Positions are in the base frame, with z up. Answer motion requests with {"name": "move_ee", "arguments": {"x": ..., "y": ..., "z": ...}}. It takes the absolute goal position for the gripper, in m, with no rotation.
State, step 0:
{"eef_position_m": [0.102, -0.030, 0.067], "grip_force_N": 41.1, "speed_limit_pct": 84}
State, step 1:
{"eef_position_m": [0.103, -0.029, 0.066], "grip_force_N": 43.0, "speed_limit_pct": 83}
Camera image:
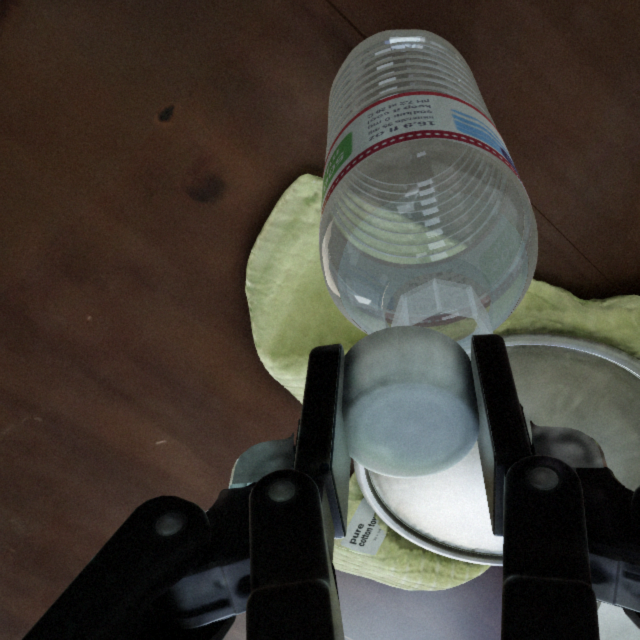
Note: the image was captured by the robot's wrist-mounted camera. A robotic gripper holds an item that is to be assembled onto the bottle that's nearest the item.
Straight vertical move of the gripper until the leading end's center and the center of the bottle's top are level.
{"name": "move_ee", "arguments": {"x": 0.103, "y": -0.029, "z": 0.049}}

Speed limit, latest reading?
83%
